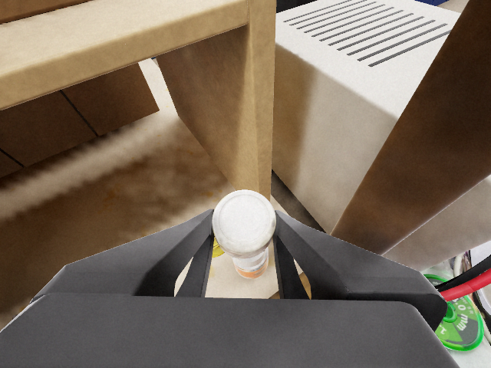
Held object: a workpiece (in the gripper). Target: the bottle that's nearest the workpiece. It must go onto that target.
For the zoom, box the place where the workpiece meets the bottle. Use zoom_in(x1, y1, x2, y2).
zoom_in(180, 180, 310, 310)
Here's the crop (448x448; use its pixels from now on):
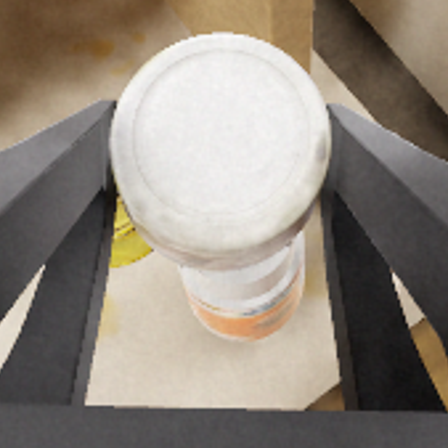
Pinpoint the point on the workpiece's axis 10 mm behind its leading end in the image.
(220, 140)
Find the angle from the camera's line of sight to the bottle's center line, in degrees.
20°
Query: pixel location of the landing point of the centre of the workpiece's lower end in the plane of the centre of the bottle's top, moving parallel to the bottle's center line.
(237, 255)
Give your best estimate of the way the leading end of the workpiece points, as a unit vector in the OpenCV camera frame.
[-0.01, 0.49, 0.87]
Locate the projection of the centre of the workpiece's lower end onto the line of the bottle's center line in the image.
(219, 123)
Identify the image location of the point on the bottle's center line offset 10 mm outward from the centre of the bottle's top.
(233, 204)
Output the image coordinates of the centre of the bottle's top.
(236, 223)
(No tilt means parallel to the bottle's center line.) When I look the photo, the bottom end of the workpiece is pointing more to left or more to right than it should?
left
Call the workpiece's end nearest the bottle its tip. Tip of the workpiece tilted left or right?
Left
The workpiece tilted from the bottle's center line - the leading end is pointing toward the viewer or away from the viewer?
away
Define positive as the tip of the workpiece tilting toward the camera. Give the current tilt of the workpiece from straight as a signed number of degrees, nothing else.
-7
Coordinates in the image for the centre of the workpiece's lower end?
(219, 163)
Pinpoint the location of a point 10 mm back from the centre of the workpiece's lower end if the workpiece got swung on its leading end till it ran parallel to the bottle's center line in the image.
(214, 134)
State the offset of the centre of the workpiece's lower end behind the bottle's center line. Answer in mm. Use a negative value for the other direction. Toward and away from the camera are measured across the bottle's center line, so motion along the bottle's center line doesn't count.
-6.7
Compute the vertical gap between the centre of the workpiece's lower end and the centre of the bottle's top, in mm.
44.1 mm
